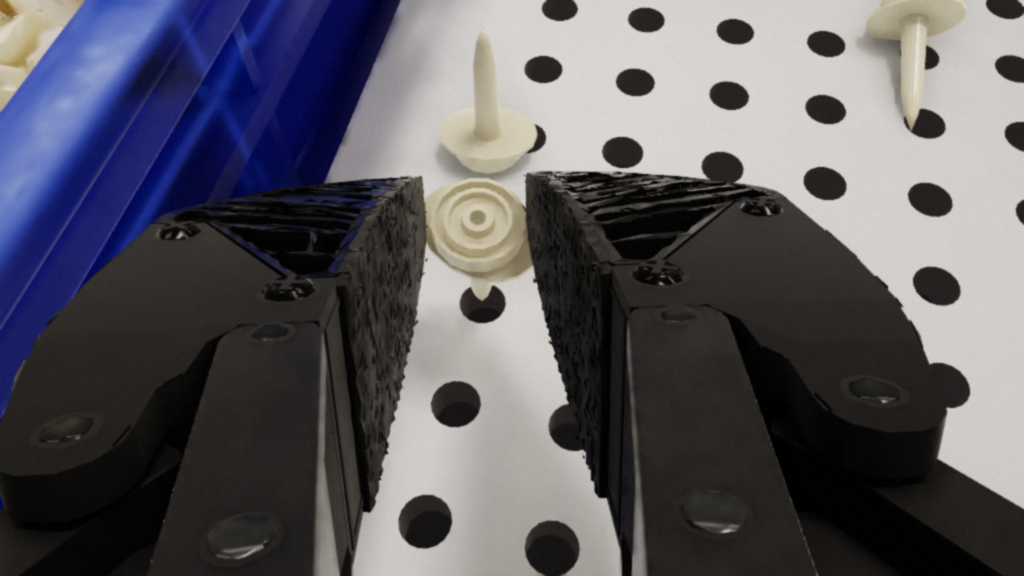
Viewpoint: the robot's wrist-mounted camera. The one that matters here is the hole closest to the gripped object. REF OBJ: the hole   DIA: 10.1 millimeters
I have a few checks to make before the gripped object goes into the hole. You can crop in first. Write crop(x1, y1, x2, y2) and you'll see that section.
crop(390, 180, 540, 330)
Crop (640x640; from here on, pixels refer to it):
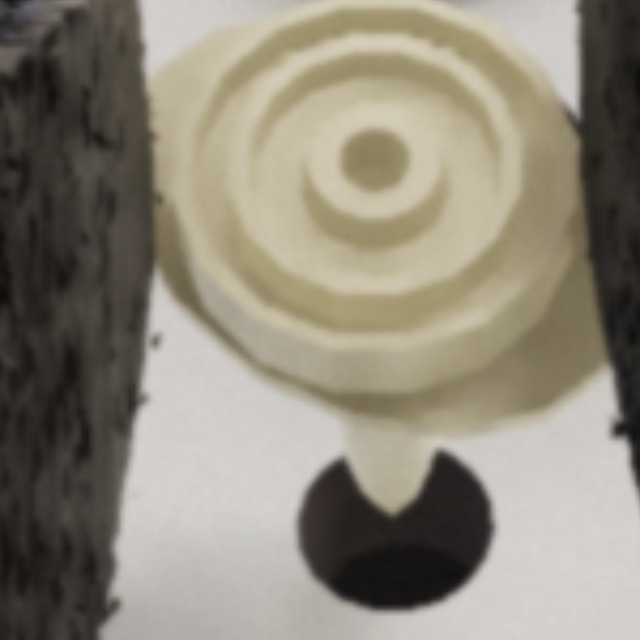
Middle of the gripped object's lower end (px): [393, 516]
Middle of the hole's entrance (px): [395, 524]
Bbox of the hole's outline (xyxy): [297, 440, 493, 611]
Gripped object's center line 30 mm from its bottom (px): [379, 253]
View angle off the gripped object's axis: 22°

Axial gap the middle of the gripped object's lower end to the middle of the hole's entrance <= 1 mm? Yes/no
Yes
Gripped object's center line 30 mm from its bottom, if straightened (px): [364, 175]
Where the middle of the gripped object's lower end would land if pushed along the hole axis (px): [394, 523]

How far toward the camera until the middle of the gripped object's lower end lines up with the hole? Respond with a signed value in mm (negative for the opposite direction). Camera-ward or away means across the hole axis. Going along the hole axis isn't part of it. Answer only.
0

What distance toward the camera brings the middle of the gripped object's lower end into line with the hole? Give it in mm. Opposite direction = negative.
0

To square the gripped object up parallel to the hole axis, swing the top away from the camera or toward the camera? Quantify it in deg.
Away, 8°

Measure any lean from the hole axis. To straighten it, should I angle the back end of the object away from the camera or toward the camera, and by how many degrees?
Away from the camera, 8 degrees

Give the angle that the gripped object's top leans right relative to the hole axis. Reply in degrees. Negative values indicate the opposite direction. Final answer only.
1
